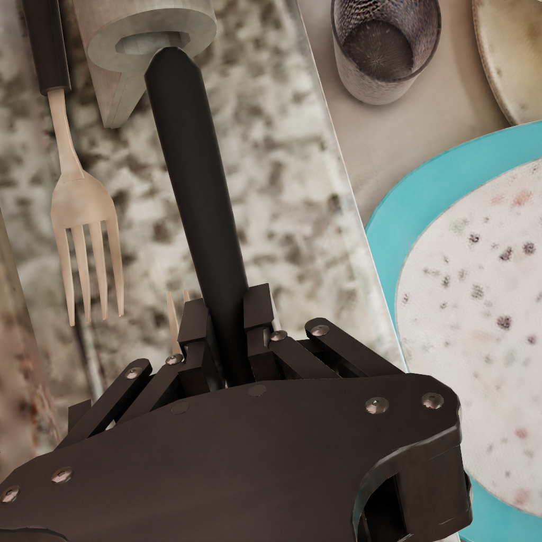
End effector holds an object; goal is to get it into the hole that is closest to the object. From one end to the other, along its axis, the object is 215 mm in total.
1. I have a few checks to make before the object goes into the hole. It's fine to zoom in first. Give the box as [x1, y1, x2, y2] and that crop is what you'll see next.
[60, 0, 350, 290]
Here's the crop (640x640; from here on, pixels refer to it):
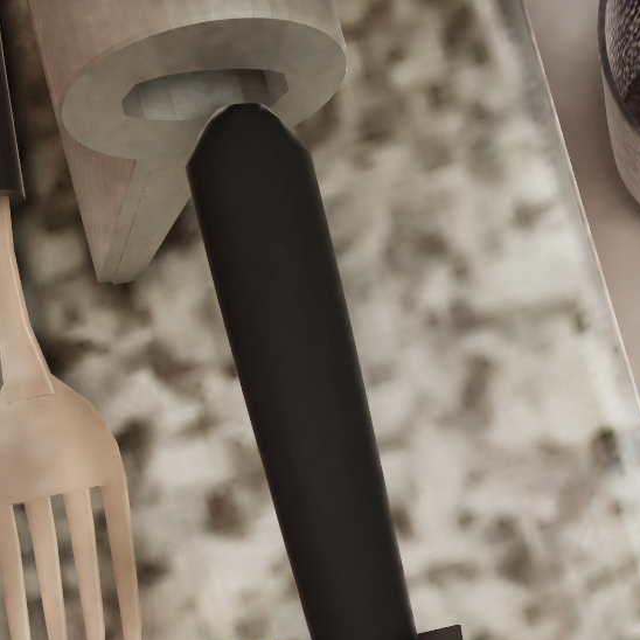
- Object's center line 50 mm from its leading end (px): (330, 493)
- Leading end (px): (238, 118)
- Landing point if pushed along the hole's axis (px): (234, 104)

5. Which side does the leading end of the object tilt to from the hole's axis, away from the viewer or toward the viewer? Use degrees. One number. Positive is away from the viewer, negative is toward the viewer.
+1

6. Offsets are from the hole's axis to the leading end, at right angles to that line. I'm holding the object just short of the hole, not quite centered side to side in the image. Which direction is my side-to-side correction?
Leftward.
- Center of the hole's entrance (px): (207, 95)
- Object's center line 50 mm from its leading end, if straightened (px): (337, 492)

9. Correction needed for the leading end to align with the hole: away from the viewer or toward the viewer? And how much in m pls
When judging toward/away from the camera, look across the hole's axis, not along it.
Toward, 0.0043 m

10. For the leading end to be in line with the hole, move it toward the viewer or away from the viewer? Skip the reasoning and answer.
Toward

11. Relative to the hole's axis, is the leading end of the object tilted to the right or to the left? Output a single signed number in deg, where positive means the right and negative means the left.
+1
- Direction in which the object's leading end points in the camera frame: [-0.24, -0.97, 0.07]
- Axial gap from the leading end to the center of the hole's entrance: 0.0018 m
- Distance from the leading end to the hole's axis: 0.0052 m
